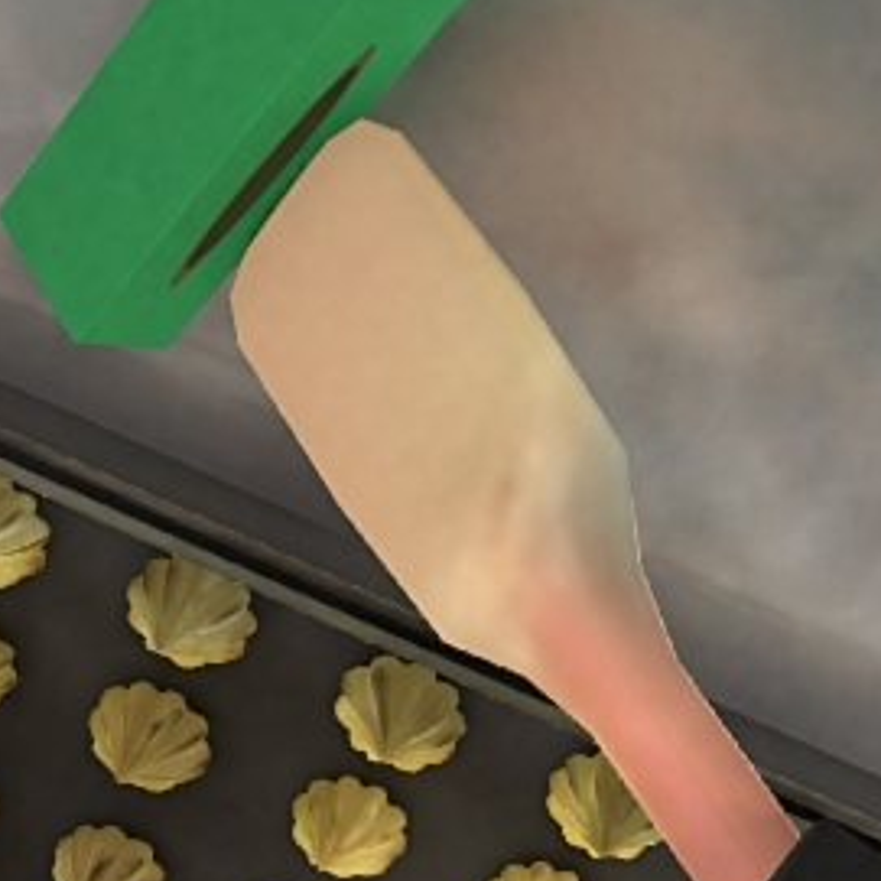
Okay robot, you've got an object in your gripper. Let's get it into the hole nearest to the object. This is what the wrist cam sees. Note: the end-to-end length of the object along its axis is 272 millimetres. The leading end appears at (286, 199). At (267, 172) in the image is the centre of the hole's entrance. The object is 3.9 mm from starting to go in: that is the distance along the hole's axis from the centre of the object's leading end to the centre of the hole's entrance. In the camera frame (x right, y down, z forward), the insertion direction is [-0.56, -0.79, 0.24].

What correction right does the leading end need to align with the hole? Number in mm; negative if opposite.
-0.1
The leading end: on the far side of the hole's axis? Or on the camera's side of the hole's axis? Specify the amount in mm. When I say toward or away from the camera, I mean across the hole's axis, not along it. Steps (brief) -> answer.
Leading end at (286, 199), hole at (267, 172)
Gap along the axis ≈ 3.9 mm
Pushed straight in, it lands at (275, 183)
Its miss has a component of 13.4 px away from the camera
Scale that way ≈ 3.35 px/mm
Offset = 13.4 / 3.35 = 4.0 mm
Final answer: 4.0 mm to the far side
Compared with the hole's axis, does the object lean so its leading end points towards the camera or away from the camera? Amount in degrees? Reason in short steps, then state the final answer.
If it were straight, the object would be seen about 57° from end-on
It's seen about 47° from end-on
Its back end leans 57 - 47 = 10° towards the camera, so its leading end points away from the camera
Final answer: 10 degrees away
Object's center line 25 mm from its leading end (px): (350, 292)
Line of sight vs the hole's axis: 56 degrees
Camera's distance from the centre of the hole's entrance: 23.5 cm
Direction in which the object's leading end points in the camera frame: [-0.54, -0.74, 0.40]
